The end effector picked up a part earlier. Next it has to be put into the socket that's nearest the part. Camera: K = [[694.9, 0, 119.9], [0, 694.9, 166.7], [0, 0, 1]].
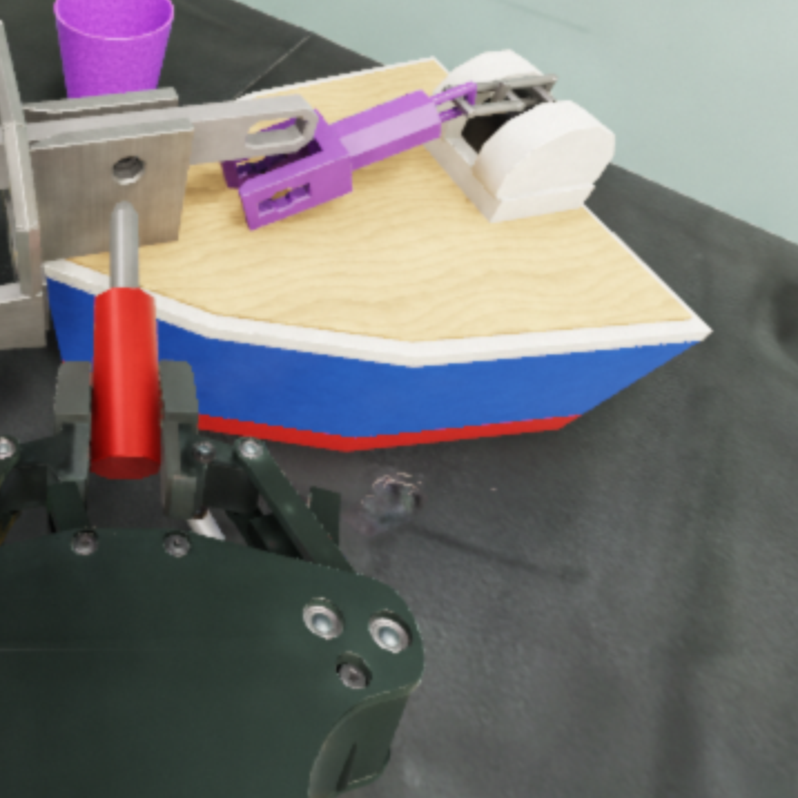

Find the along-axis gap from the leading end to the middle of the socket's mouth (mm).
11.4 mm

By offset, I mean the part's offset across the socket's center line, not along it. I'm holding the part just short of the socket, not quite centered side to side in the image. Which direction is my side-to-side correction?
Rightward.

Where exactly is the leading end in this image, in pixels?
[124, 205]

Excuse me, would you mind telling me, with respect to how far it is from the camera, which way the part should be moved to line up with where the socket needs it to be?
Nearer the camera

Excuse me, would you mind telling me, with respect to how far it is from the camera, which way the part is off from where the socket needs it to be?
Too far from the camera

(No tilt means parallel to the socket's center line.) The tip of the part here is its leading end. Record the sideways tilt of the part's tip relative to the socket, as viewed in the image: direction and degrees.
Right, 14°

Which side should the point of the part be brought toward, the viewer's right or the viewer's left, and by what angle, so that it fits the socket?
The viewer's left, 14°

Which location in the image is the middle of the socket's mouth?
[128, 169]

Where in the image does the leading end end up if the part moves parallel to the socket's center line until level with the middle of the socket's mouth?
[115, 179]

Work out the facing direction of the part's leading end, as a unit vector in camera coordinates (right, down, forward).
[0.00, -0.75, 0.66]

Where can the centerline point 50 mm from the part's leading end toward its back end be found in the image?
[124, 361]

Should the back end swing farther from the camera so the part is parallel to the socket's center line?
No

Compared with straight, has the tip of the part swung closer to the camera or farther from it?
closer
